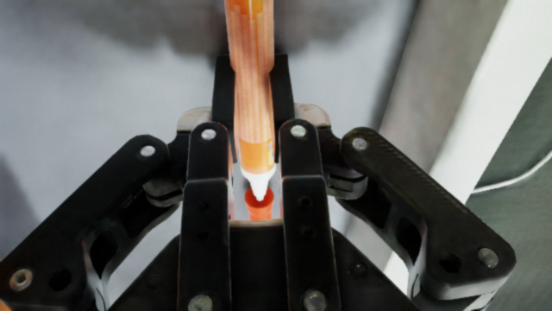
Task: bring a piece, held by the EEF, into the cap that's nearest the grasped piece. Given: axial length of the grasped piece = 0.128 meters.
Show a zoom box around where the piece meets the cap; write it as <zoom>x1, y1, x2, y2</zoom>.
<zoom>200, 130, 300, 230</zoom>
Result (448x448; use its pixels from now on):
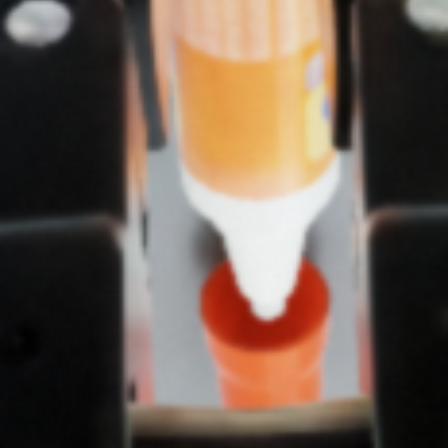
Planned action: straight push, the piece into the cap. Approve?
Yes. It's lined up and straight, so slide it straight in.
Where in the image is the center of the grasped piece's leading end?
(268, 309)
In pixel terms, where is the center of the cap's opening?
(264, 299)
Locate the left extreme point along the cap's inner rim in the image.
(206, 303)
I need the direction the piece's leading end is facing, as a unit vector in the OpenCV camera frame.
[0.01, 0.66, 0.75]
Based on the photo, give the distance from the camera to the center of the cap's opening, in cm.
24.0 cm
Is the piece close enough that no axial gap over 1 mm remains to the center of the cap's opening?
Yes
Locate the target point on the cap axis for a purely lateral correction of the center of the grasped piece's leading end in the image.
(264, 296)
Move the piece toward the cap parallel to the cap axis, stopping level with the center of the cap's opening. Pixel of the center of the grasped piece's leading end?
(268, 313)
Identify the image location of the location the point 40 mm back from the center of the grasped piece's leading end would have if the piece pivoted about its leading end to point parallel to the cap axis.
(252, 59)
